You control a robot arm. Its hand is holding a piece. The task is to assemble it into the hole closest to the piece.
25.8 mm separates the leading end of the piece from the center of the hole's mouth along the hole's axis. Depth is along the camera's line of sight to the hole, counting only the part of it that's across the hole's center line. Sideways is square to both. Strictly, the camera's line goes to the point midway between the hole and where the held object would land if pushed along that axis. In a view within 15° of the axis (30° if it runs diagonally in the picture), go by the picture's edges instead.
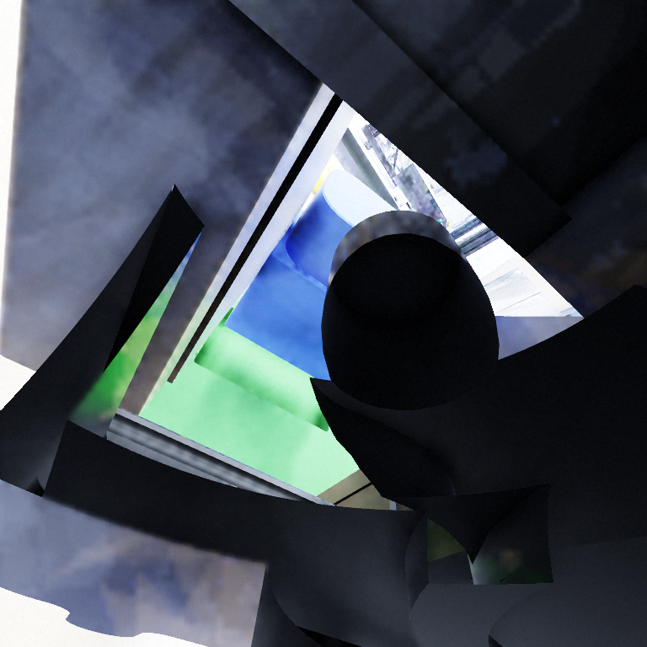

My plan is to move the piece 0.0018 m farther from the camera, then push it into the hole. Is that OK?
Not yet. That move goes the wrong way. Shift the piece 0.0018 m closer to the camera. Then guide it straight in.

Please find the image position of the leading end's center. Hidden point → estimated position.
[308, 339]

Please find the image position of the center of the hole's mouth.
[277, 367]

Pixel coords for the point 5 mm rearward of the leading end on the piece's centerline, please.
[314, 333]

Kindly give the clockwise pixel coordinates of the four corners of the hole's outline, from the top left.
[228, 305], [340, 372], [327, 432], [192, 361]

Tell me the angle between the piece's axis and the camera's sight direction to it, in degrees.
45 deg

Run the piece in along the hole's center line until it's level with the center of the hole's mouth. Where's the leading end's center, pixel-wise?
[279, 365]
